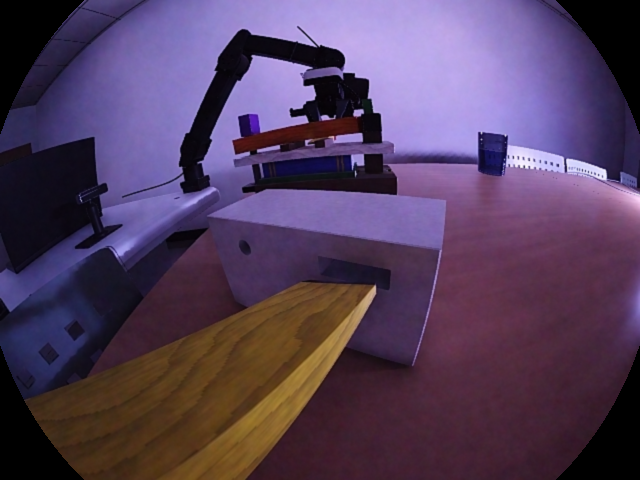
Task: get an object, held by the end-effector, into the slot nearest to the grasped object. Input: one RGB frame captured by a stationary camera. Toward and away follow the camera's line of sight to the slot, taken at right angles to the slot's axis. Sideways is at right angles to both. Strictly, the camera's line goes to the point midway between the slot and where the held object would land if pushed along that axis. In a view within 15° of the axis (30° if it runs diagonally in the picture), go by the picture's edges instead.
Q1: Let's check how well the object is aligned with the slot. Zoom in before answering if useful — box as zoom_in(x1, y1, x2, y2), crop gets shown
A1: zoom_in(140, 160, 440, 460)
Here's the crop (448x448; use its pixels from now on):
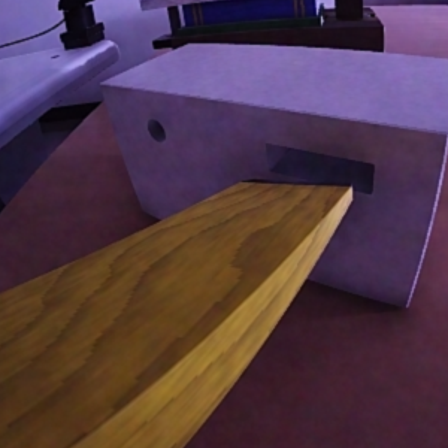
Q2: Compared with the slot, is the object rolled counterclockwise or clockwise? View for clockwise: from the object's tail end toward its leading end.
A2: counterclockwise
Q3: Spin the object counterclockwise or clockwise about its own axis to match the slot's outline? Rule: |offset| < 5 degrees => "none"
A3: clockwise
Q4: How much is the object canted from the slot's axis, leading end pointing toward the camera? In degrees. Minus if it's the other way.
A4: -15
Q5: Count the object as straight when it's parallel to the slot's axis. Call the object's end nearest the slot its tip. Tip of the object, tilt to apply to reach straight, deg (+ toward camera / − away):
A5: 15°
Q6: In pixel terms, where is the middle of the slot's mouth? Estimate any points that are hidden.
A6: (317,168)
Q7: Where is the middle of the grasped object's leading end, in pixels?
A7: (301,183)
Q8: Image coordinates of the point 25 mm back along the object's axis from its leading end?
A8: (242,234)
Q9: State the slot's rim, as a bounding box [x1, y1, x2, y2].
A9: [265, 142, 374, 194]
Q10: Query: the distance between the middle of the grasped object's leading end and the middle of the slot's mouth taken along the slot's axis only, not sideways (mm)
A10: 7 mm
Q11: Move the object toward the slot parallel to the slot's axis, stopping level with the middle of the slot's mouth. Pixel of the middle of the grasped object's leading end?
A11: (313,166)
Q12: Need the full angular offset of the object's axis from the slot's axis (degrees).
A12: 16 degrees
